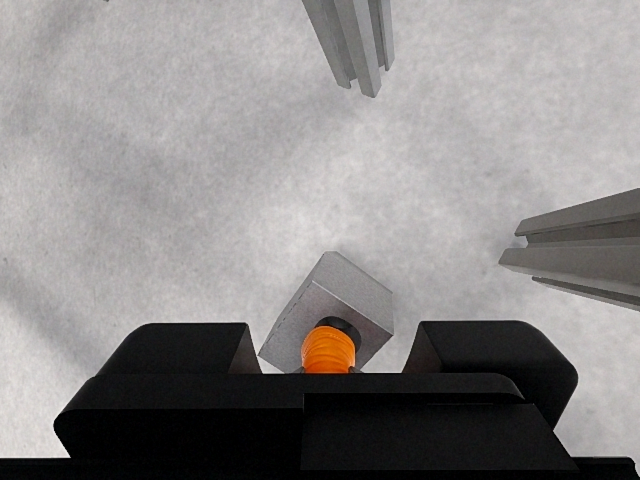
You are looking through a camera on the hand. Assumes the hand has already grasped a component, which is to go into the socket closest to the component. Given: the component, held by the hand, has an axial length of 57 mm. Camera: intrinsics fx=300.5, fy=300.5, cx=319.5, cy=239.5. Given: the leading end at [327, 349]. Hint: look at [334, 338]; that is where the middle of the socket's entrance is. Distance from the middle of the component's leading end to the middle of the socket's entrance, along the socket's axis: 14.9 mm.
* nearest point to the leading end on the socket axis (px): [331, 355]
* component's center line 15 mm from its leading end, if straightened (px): [322, 368]
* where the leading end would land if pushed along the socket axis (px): [330, 333]
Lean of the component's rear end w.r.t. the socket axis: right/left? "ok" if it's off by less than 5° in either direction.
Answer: right
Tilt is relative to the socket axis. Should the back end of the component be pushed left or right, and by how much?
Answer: Left, 8°
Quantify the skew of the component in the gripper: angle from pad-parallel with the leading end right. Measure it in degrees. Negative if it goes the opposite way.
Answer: +1
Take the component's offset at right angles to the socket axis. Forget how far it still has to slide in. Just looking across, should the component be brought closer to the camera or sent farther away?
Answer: farther away
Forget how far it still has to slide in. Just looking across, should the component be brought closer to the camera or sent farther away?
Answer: farther away
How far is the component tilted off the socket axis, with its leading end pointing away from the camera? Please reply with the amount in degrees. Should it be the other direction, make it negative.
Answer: +8
